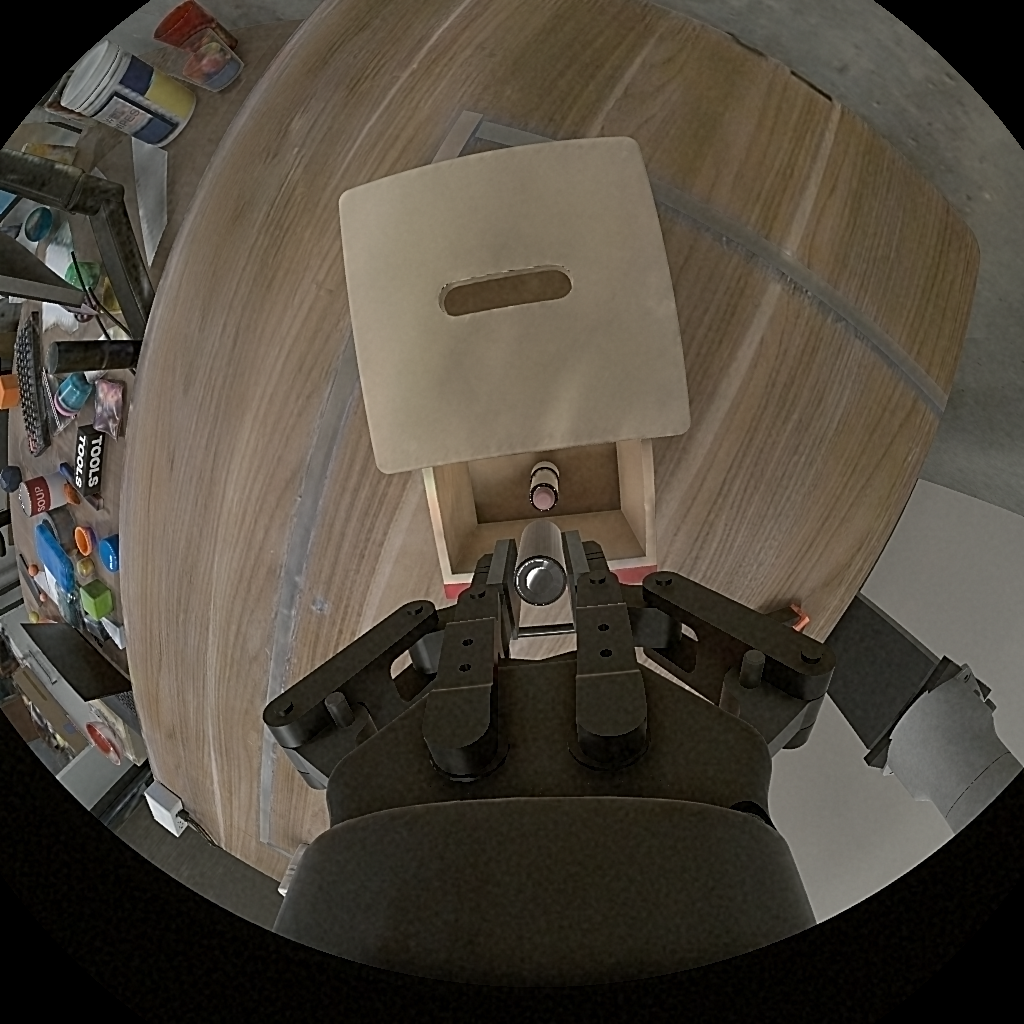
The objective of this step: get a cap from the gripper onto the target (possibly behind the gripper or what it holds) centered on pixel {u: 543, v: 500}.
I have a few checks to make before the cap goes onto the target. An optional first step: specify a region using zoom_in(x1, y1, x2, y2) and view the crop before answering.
zoom_in(490, 450, 620, 580)
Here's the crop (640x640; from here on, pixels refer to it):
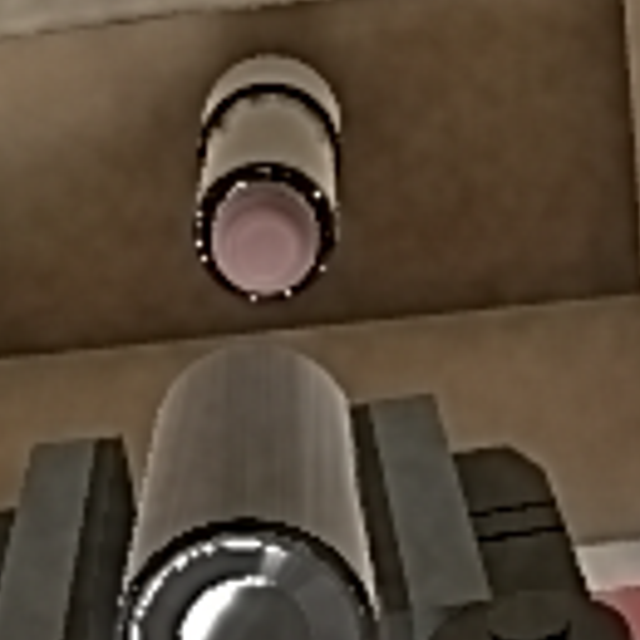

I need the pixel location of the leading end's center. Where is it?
x=254, y=440

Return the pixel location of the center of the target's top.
x=264, y=248

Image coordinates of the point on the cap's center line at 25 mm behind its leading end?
x=252, y=517

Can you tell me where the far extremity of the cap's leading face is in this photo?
x=246, y=536

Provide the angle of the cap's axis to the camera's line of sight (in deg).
14.6

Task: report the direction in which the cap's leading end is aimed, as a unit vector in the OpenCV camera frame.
[0.07, -0.19, 0.98]

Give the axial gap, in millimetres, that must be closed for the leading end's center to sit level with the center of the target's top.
Hard to tell when looking along the axis: about 16 to 40 mm. A side view would help.

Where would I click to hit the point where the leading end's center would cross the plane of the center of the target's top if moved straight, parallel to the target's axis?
x=263, y=333

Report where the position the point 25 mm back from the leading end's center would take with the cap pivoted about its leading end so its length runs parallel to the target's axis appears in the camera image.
x=246, y=542

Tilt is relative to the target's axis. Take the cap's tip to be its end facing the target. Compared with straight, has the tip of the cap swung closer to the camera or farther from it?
farther

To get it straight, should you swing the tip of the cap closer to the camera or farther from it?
closer

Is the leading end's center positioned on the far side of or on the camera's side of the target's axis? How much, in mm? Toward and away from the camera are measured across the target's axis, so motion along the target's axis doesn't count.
9 mm to the far side

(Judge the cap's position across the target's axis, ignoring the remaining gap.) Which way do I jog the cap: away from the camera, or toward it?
toward

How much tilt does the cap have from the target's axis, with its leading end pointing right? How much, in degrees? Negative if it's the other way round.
-0.7

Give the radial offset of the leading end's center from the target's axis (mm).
10
